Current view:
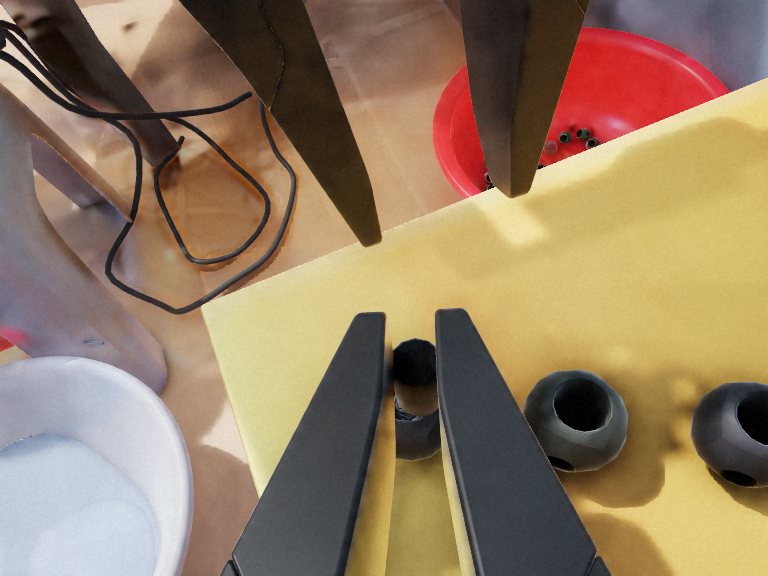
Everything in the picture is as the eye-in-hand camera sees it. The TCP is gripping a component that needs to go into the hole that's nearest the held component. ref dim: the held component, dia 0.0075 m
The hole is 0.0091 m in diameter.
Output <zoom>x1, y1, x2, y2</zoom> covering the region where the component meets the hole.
<zoom>320, 310, 490, 480</zoom>
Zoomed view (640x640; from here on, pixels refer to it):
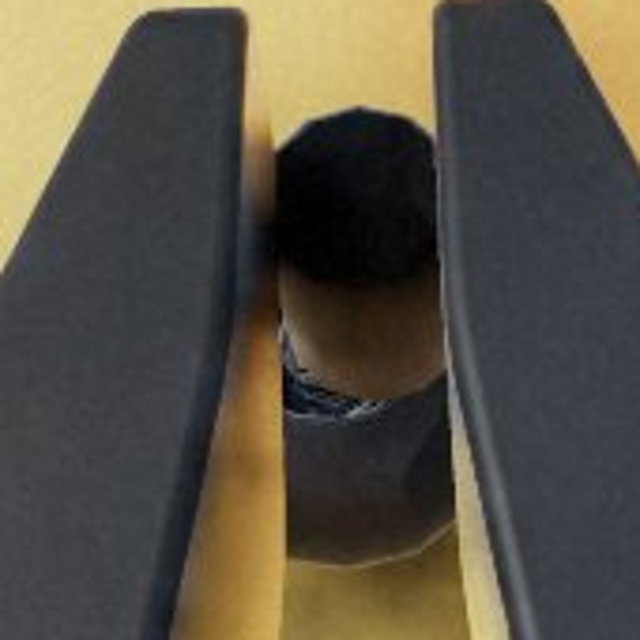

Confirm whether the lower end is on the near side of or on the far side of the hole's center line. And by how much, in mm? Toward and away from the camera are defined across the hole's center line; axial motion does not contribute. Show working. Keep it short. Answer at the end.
Lower end at (376, 317), hole at (327, 320)
Gap along the axis ≈ 8.2 mm
Pushed straight in, it lands at (384, 386)
Its miss has a component of 73.6 px to the near side
Scale that way ≈ 20.84 px/mm
Offset = 73.6 / 20.84 = 3.5 mm
Answer: 3.5 mm to the near side
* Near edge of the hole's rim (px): (340, 415)
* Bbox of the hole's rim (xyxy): [229, 228, 424, 416]
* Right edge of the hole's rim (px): (426, 307)
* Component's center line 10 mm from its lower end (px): (362, 221)
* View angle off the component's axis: 22 degrees
